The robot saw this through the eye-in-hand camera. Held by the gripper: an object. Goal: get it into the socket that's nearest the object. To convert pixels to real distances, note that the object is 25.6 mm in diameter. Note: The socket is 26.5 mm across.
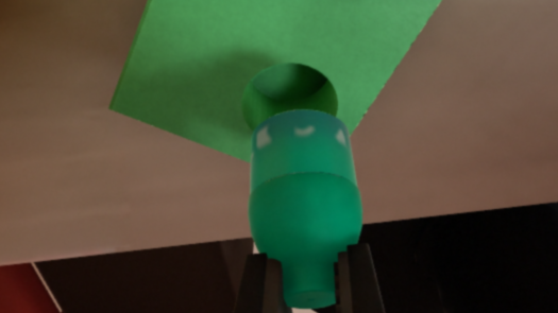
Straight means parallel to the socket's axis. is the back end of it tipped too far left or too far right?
right
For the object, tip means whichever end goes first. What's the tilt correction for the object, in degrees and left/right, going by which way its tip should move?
1.7° right
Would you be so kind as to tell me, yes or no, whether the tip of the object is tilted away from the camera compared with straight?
No
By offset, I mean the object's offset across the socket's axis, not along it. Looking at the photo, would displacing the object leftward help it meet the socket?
Yes
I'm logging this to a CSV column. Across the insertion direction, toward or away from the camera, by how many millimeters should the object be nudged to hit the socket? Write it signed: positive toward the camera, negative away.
-5.3
